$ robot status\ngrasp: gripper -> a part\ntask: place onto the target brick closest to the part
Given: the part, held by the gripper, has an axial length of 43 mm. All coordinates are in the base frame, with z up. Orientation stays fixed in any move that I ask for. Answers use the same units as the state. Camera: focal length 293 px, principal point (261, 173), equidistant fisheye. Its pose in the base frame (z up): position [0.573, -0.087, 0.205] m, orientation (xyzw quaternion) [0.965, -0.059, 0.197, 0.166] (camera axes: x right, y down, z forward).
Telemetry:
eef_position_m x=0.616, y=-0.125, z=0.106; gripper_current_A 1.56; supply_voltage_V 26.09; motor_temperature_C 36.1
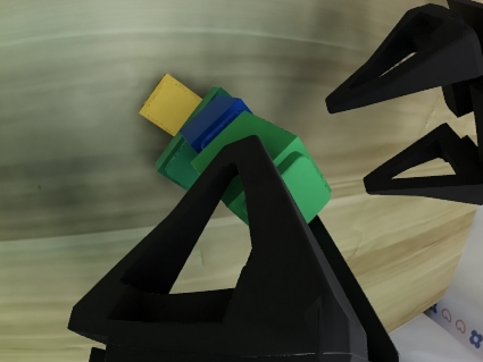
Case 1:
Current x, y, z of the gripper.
x=0.616, y=-0.125, z=0.106

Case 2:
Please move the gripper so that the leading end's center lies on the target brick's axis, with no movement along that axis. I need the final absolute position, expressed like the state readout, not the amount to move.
x=0.619, y=-0.121, z=0.106

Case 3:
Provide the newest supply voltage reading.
26.09 V

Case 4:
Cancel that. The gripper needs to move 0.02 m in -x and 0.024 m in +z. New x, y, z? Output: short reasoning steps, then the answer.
Now at x=0.616, y=-0.125, z=0.106
Move by x=-0.020, y=0.000, z=0.024
x: 0.616 - 0.020 = 0.596
y: -0.125 + 0.000 = -0.125
z: 0.106 + 0.024 = 0.130
Answer: x=0.596, y=-0.125, z=0.130
